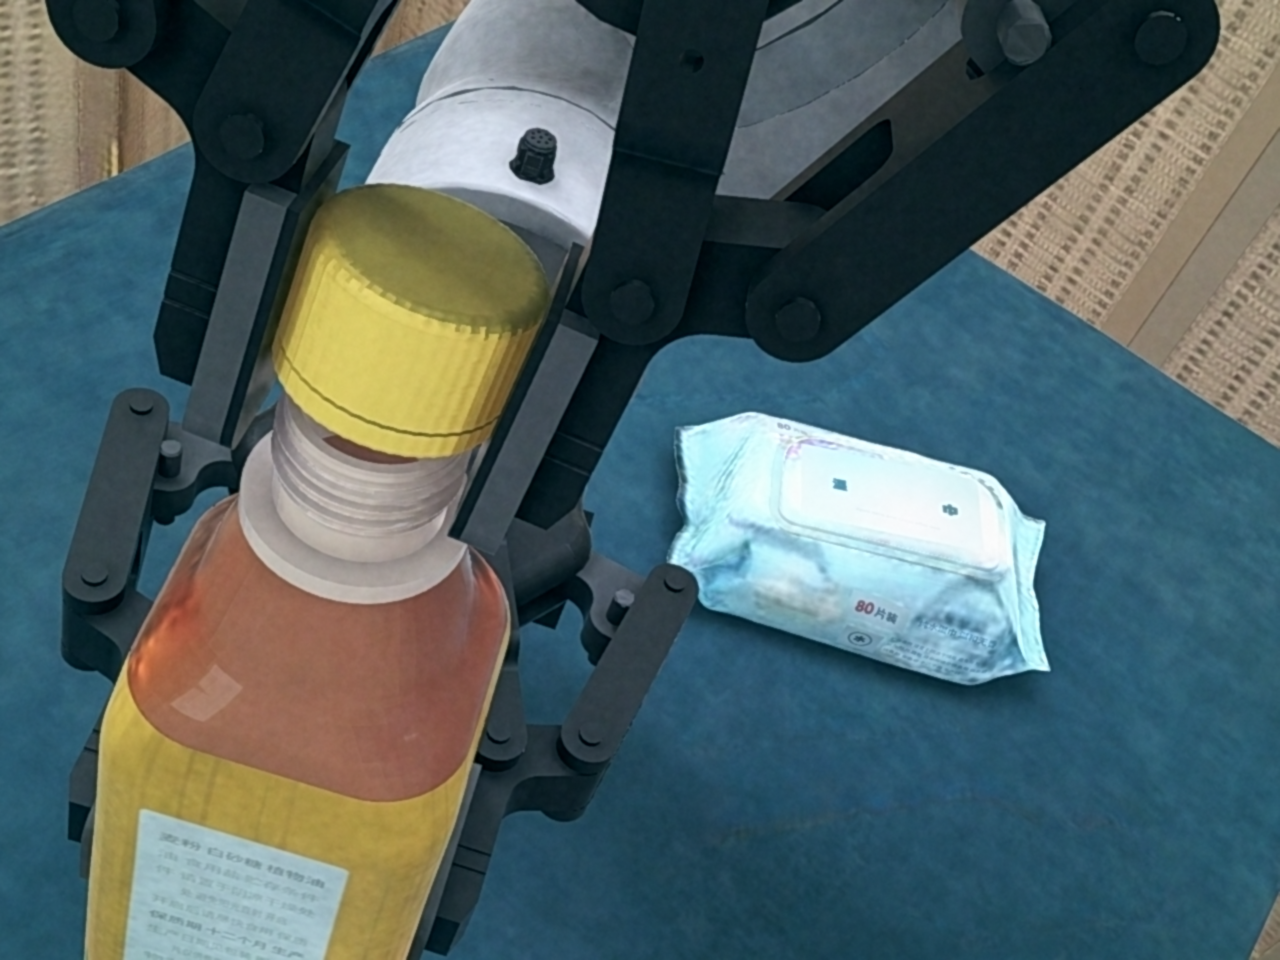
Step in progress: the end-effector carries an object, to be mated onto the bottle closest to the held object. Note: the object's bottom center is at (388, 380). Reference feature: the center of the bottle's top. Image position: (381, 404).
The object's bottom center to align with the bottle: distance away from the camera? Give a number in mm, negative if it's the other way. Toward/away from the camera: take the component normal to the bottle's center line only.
1.8
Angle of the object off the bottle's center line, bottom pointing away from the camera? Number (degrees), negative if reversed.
-8.3
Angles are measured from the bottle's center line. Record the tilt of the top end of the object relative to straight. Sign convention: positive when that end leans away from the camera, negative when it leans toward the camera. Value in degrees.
8.3°
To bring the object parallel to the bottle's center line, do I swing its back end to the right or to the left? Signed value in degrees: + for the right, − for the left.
-6.3
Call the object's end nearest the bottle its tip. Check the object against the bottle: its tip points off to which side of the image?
Left
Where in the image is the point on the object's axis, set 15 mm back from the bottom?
(422, 289)
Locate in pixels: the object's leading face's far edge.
(400, 316)
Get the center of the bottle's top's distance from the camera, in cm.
20.9 cm
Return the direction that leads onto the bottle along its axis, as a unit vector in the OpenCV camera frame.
[-0.27, 0.65, 0.71]
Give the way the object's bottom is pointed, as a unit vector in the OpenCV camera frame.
[-0.38, 0.72, 0.58]
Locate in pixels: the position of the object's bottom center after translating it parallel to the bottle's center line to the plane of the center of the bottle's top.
(380, 414)
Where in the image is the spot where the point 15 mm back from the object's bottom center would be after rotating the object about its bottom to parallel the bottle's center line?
(407, 296)
